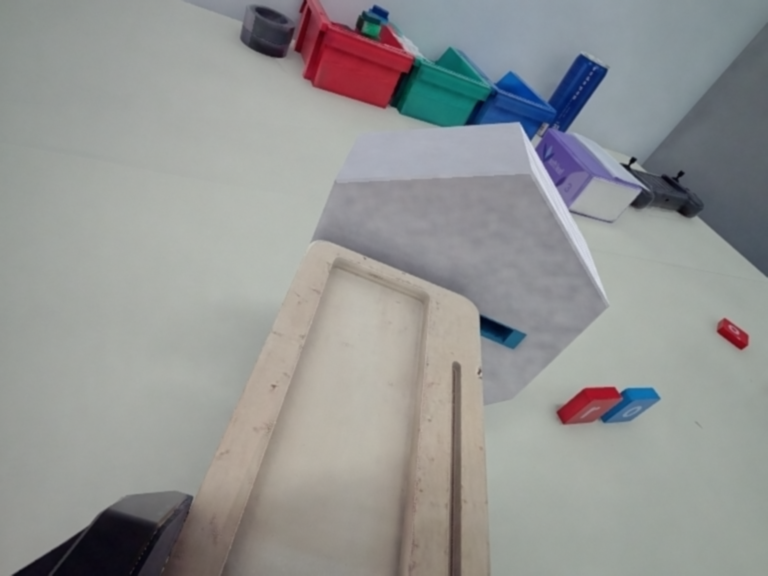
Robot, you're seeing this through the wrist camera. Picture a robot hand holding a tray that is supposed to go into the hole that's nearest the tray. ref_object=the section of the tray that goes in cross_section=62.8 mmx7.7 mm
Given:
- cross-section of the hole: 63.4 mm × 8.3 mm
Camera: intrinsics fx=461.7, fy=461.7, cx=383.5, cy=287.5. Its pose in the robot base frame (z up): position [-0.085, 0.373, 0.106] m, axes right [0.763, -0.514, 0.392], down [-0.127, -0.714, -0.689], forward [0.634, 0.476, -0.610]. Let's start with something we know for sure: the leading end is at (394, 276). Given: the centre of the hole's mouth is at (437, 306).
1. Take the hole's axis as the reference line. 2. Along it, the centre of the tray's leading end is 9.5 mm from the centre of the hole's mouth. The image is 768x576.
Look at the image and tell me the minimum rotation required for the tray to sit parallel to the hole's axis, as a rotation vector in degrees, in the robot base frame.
[-1, 1, -1]

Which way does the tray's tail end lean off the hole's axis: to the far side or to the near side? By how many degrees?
1° to the far side

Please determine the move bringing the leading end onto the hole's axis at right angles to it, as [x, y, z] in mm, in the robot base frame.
[16.5, -15.3, -11.6]

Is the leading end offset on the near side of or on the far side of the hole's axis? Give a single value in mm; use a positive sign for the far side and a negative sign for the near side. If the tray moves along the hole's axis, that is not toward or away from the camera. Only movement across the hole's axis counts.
-18.5

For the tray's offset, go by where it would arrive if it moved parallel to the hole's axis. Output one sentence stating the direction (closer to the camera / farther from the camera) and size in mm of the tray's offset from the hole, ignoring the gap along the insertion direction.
The tray is 18.5 mm closer to the camera.

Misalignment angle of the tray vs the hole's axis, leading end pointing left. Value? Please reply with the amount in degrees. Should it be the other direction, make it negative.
+1

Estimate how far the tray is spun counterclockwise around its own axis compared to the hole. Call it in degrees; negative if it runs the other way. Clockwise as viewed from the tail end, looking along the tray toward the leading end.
+1

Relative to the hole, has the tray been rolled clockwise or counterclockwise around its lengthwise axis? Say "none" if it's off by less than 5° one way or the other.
none
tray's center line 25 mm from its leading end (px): (385, 326)
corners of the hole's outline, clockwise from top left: (366, 266), (514, 330), (502, 343), (359, 281)
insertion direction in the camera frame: [0.14, -0.61, 0.78]
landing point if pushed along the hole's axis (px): (397, 261)
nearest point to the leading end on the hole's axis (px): (436, 322)
